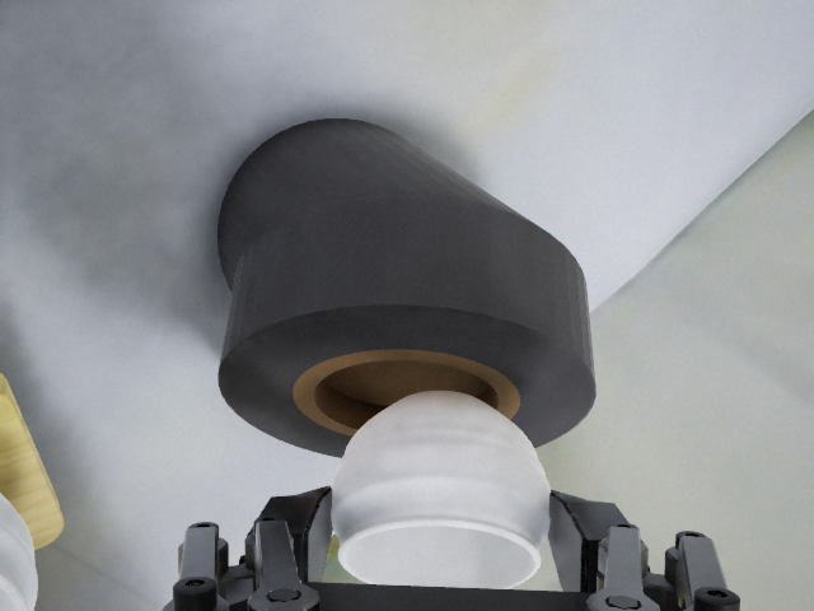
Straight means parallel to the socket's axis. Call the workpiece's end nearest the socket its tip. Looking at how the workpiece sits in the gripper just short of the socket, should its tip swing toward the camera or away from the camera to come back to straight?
Its tip should swing 7° toward the camera.
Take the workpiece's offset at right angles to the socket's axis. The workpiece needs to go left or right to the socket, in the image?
Left
